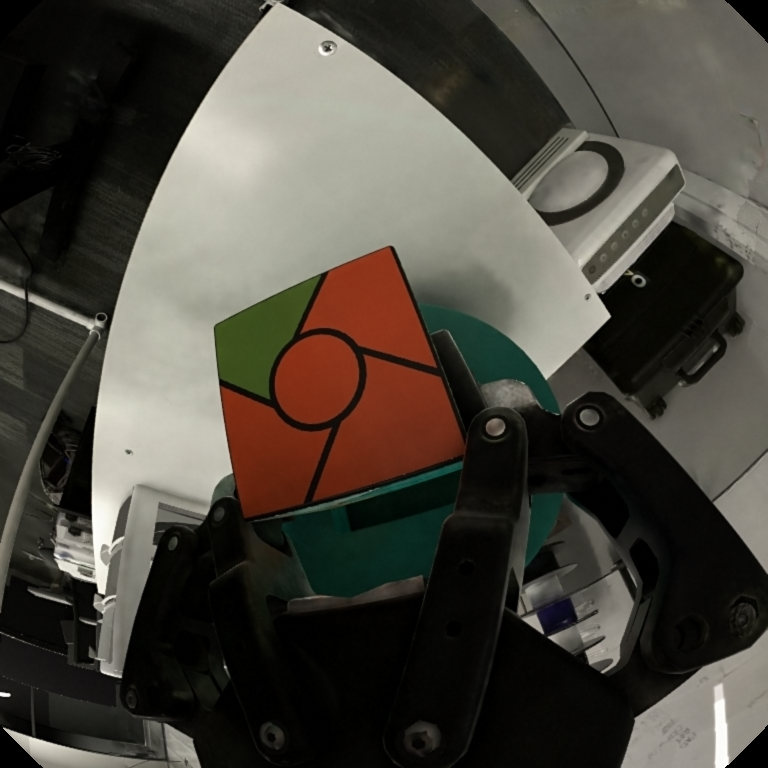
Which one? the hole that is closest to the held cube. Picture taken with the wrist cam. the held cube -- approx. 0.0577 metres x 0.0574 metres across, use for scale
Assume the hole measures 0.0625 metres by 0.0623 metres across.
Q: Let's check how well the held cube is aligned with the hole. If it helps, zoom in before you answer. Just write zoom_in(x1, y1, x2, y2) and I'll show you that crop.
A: zoom_in(100, 190, 540, 630)
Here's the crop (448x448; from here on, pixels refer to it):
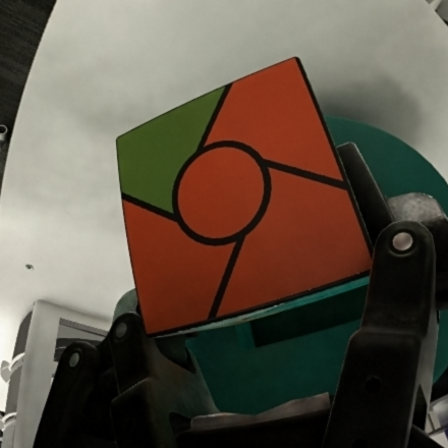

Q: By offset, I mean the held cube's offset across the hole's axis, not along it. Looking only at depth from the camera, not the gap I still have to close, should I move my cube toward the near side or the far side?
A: Toward the near side.

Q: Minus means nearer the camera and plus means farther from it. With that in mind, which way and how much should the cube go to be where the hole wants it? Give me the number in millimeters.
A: -7.7 mm

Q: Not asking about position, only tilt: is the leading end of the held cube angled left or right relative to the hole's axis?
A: right

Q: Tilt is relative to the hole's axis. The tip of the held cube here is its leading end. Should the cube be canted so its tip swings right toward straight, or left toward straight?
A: Left

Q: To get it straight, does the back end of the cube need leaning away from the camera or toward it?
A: Away from the camera

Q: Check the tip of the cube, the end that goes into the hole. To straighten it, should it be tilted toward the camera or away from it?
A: Toward the camera
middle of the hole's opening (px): [298, 256]
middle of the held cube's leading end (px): [281, 232]
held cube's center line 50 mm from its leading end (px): [231, 199]
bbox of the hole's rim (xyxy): [212, 171, 398, 351]
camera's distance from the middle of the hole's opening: 14.5 cm
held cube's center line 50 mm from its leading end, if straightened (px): [254, 160]
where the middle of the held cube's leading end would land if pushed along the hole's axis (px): [285, 242]
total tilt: 13.6 degrees
